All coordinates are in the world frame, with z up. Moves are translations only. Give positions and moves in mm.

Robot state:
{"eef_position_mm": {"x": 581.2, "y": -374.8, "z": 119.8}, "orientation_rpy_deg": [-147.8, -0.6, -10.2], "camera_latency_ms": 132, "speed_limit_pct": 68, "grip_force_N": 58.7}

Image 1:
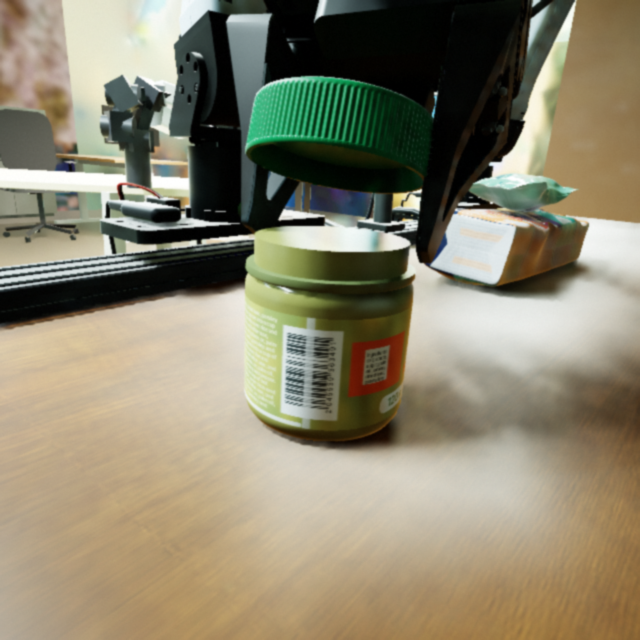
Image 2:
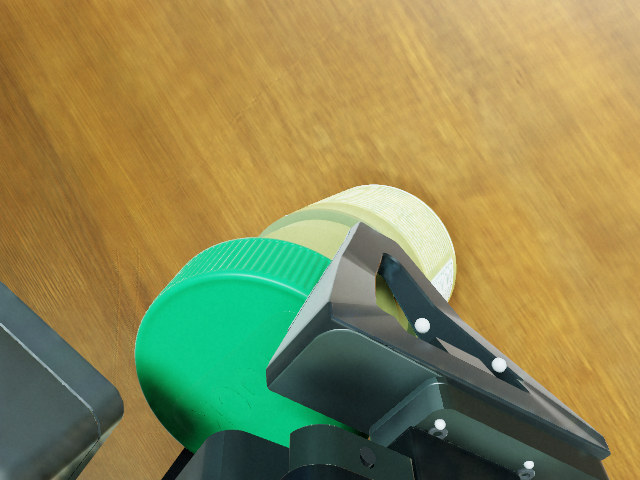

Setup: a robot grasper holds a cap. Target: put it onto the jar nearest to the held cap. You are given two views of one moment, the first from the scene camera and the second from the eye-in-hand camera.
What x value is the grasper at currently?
581.2 mm
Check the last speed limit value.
68%
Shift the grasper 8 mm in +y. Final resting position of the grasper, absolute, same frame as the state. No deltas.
{"x": 581.2, "y": -366.8, "z": 119.8}
